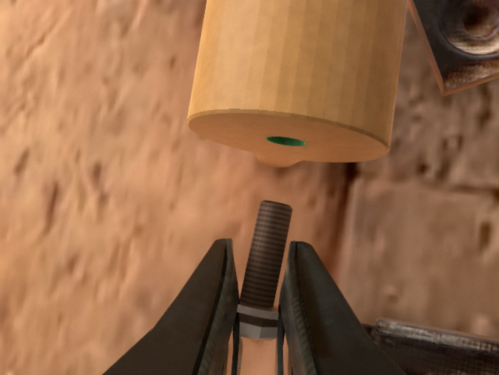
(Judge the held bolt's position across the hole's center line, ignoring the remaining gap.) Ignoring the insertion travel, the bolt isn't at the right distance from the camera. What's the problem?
It's too close to the camera.
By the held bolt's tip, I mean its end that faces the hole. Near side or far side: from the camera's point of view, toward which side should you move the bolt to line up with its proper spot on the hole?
Far side
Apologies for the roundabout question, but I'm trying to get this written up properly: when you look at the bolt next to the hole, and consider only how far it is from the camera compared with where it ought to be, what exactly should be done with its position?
Move it farther from the camera
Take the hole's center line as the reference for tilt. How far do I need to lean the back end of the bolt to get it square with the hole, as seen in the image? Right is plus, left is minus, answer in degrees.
3°
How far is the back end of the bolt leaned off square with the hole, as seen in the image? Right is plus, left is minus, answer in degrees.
-3°
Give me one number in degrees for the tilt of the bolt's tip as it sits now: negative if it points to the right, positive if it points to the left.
-3°
